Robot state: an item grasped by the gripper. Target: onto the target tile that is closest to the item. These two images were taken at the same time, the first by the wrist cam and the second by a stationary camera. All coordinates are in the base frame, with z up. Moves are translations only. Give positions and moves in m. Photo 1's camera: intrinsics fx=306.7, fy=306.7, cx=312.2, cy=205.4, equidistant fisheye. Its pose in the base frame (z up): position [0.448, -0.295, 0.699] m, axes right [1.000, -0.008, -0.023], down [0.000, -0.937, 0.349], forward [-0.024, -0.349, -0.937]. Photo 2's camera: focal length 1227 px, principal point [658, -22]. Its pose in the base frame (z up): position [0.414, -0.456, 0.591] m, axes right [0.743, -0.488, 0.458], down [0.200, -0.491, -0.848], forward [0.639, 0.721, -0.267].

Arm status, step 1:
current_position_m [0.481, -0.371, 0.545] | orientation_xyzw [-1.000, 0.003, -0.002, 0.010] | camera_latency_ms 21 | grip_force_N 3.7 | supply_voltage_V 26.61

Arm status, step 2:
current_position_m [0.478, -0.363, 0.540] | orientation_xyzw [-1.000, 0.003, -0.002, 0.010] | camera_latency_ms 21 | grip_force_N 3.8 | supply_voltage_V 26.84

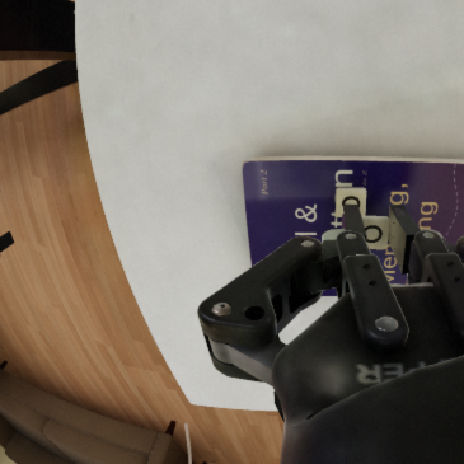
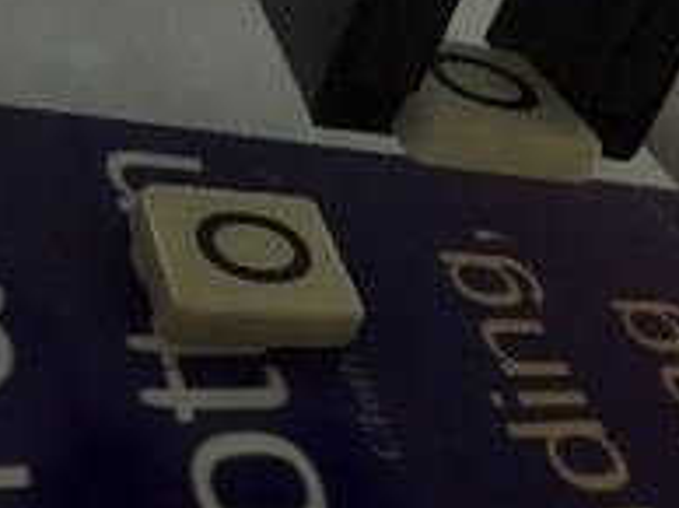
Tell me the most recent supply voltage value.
26.84 V
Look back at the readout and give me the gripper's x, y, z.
[0.478, -0.363, 0.540]
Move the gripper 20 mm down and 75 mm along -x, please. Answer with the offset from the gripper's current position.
[-0.075, 0.000, -0.020]
